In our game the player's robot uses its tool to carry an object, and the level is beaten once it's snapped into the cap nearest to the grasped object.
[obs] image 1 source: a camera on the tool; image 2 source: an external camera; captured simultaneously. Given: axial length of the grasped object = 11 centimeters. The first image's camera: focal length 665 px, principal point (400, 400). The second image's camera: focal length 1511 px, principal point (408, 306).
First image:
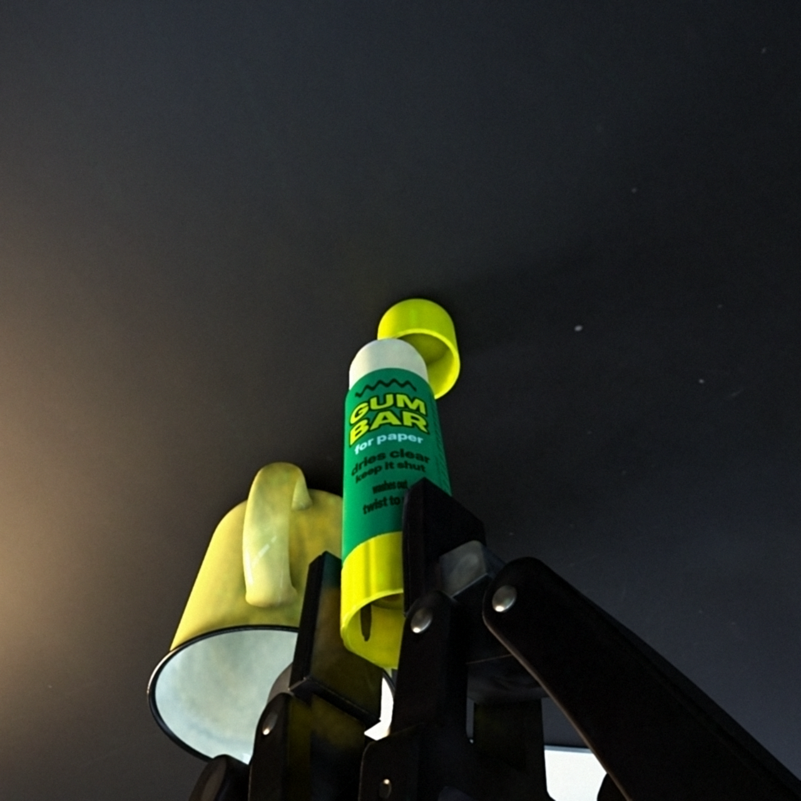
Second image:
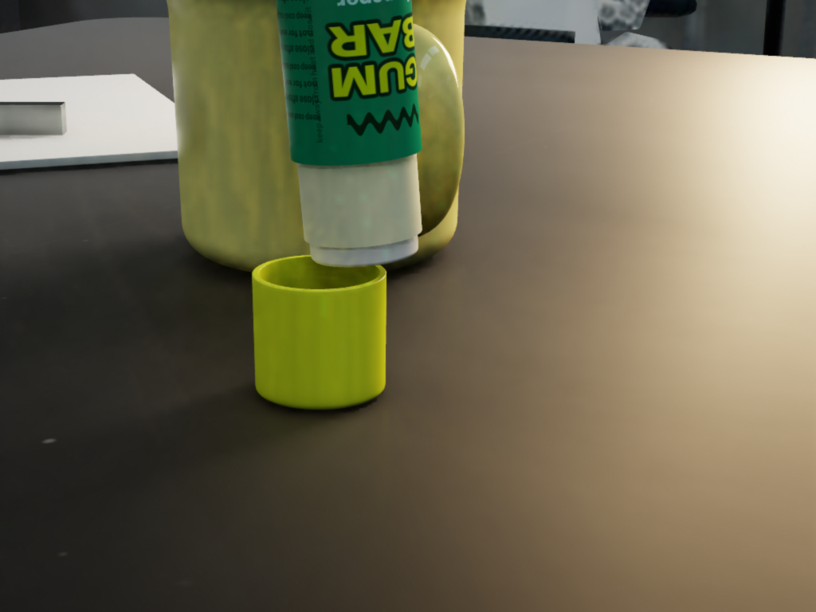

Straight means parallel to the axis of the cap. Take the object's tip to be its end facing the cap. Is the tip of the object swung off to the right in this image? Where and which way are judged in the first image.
No.

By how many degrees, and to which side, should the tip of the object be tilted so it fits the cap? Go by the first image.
3° to the right

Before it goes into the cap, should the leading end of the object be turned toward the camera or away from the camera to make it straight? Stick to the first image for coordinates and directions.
away

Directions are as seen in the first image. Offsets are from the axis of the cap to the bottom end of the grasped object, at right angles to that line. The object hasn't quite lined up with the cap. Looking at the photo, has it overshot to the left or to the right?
It has overshot to the left.

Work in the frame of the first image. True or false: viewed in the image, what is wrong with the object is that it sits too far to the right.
False

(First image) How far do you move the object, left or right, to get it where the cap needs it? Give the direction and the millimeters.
10.7 mm right

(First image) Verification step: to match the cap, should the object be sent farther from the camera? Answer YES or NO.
YES
